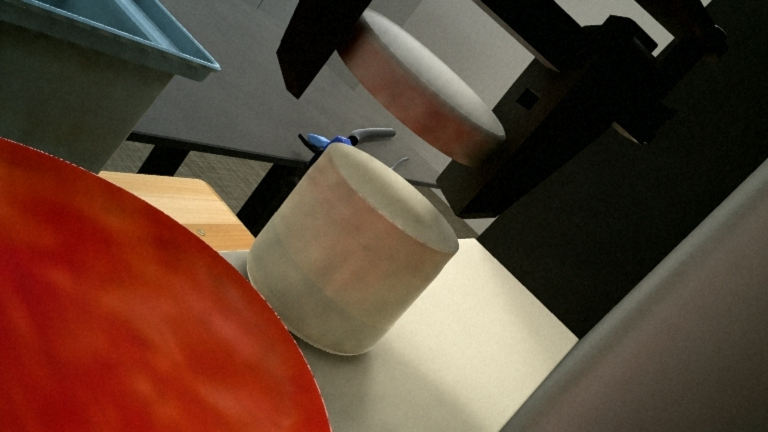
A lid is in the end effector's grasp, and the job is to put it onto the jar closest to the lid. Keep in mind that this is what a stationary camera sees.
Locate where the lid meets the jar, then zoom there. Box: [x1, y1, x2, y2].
[90, 0, 470, 380]
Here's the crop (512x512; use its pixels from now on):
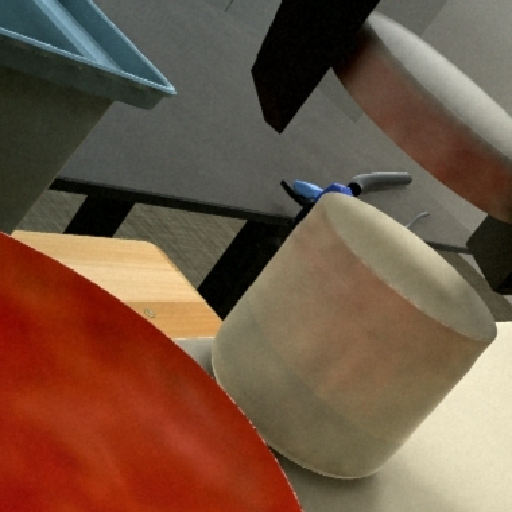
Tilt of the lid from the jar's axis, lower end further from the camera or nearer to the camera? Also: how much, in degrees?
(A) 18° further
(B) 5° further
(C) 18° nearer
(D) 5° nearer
B
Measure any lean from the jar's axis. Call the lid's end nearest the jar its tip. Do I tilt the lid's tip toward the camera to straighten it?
Yes.
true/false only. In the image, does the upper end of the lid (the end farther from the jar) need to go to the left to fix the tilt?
true
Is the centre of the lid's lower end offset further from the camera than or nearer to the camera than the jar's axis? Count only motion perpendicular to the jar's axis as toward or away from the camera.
further
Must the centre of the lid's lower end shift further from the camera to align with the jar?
no
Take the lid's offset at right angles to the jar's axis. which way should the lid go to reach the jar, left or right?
right
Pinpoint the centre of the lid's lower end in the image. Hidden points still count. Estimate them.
(431, 134)
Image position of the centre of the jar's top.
(412, 262)
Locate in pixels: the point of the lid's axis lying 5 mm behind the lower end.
(450, 112)
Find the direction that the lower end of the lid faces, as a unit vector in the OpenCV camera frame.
[-0.63, 0.69, 0.36]
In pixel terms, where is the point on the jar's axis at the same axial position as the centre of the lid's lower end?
(481, 178)
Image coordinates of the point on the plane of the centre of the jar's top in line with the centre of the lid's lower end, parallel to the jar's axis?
(365, 218)
